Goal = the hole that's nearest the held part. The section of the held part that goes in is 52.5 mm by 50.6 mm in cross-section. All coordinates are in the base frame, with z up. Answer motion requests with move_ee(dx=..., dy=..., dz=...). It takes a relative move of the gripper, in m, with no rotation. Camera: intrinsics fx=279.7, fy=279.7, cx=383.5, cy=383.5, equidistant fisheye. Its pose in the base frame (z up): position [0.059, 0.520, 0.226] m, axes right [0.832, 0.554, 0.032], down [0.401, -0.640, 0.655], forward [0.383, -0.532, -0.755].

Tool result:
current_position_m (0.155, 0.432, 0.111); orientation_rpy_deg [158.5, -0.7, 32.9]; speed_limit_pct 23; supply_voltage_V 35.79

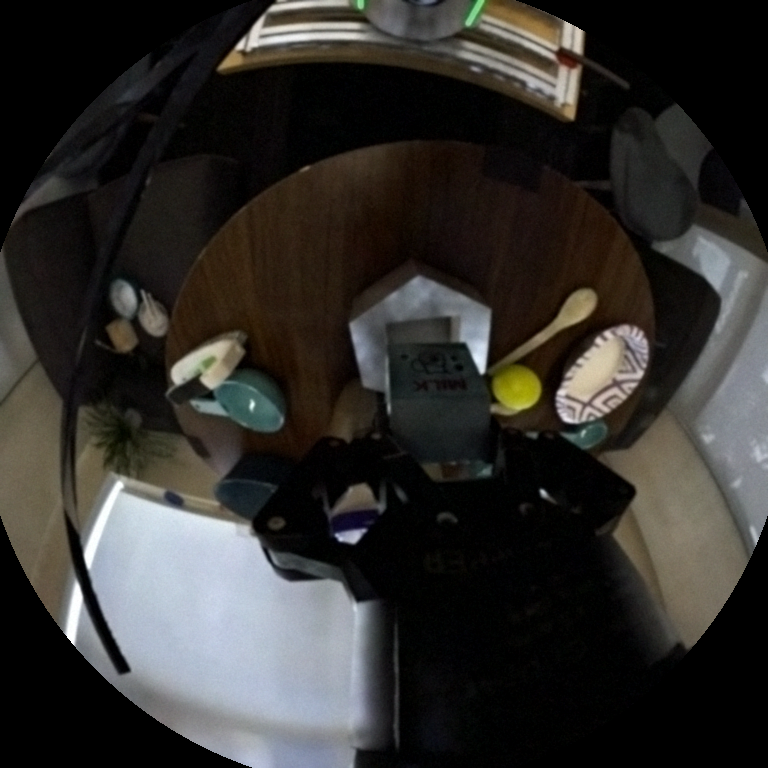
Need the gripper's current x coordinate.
0.155
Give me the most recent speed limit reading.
23%
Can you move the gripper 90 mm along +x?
move_ee(dx=0.090, dy=0.000, dz=0.000)
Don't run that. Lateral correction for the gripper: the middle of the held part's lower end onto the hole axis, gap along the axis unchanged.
move_ee(dx=0.006, dy=0.000, dz=0.000)
